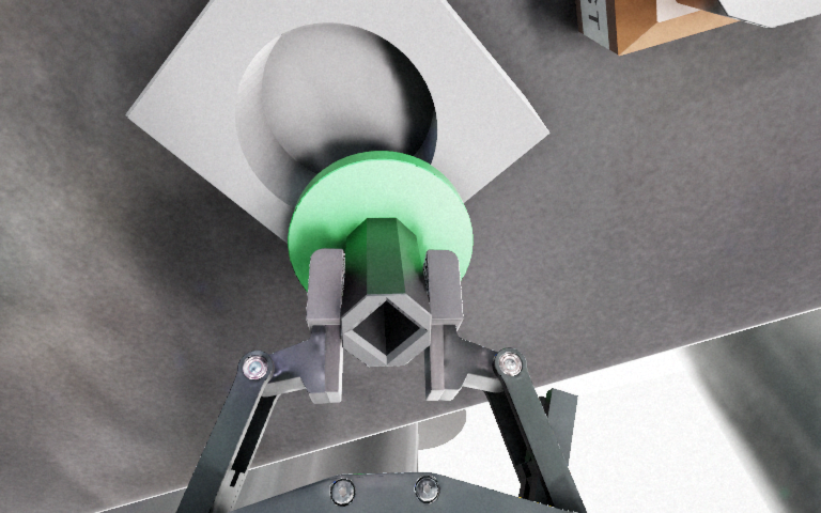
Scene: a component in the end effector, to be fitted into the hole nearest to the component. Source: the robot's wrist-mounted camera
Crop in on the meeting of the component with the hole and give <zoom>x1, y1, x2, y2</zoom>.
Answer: <zoom>100, 0, 610, 510</zoom>
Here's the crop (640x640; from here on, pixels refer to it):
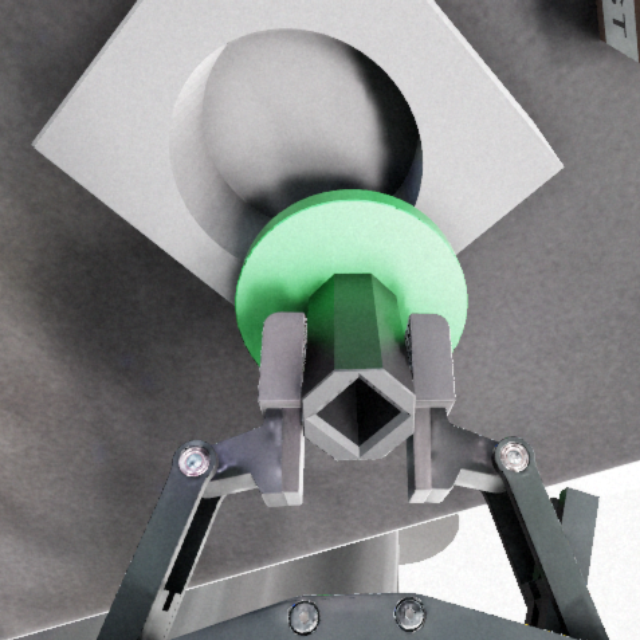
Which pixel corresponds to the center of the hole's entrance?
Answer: (296, 166)
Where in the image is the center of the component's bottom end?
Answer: (352, 297)
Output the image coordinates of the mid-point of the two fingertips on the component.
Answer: (355, 340)
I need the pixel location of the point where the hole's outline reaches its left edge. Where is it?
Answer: (168, 135)
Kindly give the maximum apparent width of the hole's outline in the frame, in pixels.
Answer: 262
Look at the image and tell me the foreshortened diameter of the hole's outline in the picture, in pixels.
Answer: 240
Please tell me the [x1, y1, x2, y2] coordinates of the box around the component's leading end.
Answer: [240, 189, 461, 387]
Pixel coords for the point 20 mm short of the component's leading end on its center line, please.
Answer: (354, 338)
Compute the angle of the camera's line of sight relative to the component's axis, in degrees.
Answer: 26
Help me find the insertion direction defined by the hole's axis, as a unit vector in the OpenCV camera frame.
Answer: [0.01, -0.54, 0.84]
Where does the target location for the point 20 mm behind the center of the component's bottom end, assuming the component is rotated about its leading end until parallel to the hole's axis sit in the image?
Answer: (347, 343)
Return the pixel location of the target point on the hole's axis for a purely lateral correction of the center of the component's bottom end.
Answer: (294, 172)
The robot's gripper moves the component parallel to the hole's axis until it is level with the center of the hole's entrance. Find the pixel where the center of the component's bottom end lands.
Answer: (353, 289)
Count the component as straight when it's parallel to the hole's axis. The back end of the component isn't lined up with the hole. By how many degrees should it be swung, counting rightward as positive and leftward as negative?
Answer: -4°
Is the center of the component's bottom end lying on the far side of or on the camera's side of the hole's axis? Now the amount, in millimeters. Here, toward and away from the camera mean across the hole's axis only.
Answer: 28 mm to the far side
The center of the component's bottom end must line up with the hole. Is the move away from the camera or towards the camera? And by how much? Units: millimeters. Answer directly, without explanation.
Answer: 28 mm towards
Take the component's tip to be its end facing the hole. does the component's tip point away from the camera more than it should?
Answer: yes
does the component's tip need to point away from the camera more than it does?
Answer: no
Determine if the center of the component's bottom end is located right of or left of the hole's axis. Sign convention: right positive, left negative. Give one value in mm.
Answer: 19
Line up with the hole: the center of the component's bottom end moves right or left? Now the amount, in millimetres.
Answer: 19 mm left
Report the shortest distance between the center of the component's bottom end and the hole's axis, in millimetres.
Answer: 33
